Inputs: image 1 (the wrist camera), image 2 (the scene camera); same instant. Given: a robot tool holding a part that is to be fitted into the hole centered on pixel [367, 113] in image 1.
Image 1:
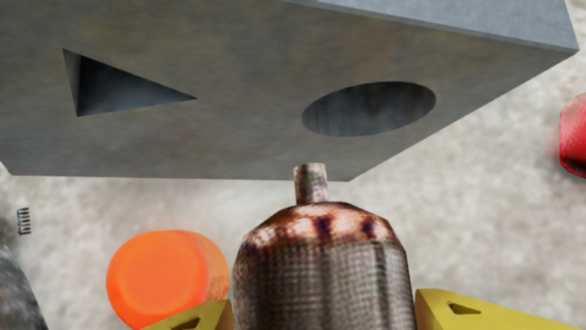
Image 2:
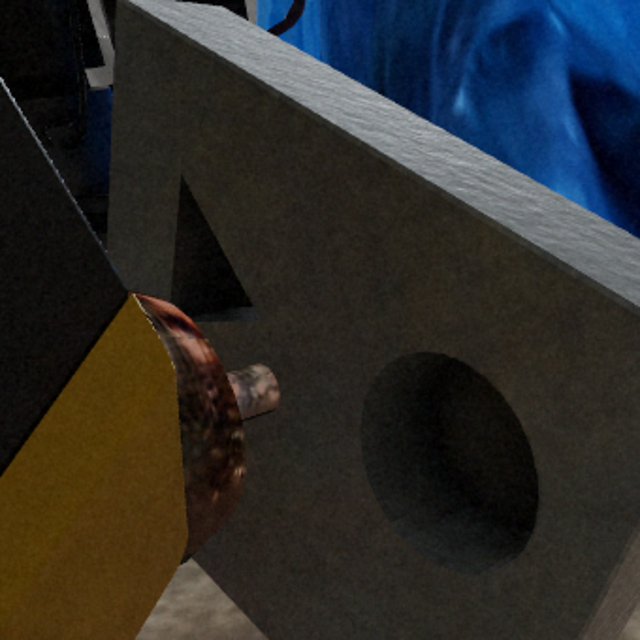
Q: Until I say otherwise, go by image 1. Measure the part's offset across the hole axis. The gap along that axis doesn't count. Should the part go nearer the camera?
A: No
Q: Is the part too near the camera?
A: Yes
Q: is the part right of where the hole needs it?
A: no
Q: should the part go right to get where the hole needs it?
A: yes
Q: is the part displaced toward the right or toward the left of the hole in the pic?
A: toward the left
